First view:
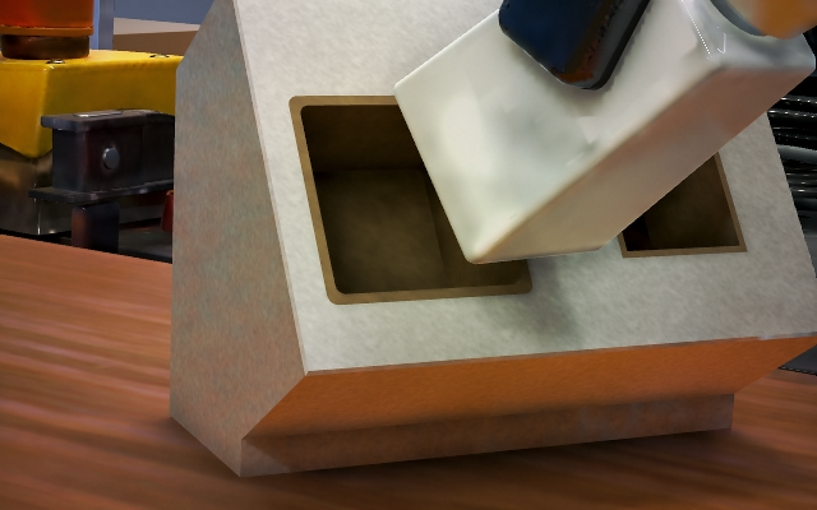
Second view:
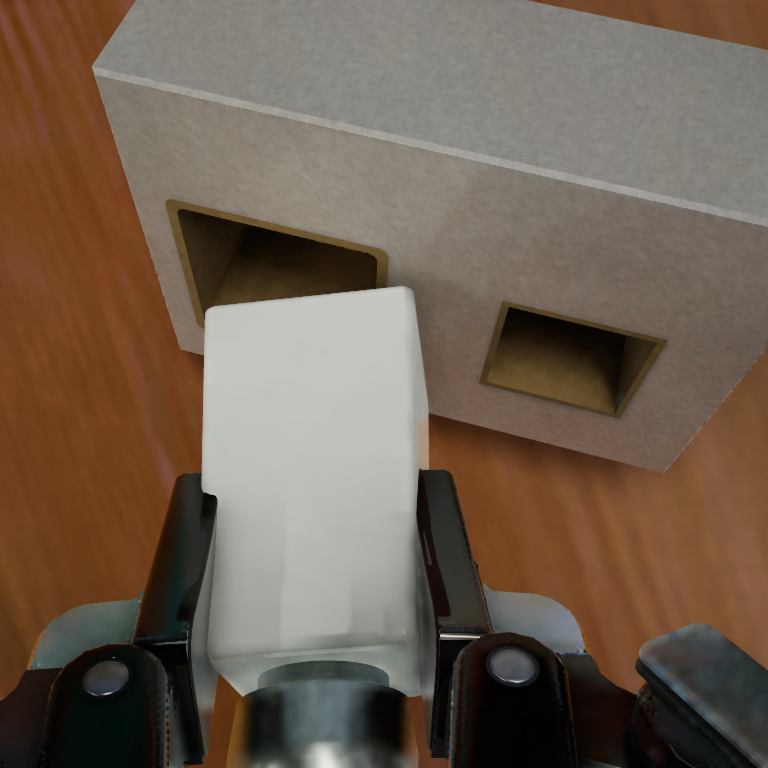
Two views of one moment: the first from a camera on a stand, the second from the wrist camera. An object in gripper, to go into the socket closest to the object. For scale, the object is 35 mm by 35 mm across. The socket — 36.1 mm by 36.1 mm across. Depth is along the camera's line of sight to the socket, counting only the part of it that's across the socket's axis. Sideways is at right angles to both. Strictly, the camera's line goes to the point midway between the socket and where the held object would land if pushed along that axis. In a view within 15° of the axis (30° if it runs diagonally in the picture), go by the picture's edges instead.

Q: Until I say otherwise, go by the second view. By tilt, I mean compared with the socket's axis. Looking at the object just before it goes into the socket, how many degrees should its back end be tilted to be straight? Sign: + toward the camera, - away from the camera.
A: -9°

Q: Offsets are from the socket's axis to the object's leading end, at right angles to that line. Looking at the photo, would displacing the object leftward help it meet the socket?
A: Yes

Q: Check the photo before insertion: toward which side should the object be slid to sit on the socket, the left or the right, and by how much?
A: The left, 11.6 mm

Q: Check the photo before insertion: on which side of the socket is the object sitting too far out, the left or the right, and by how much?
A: The right, 11.6 mm

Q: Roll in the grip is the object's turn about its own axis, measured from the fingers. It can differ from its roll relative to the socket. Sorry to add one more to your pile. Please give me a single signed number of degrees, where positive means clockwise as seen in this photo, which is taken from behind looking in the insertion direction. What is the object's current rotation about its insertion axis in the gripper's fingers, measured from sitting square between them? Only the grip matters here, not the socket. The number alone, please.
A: -9

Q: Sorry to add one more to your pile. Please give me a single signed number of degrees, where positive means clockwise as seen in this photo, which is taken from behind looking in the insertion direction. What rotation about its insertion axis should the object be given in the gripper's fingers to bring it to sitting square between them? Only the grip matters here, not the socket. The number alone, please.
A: 9

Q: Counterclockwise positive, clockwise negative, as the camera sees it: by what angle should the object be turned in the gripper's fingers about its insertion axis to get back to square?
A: -9°

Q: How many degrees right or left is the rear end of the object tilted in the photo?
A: 15° right.

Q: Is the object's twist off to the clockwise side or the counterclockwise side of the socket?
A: counterclockwise
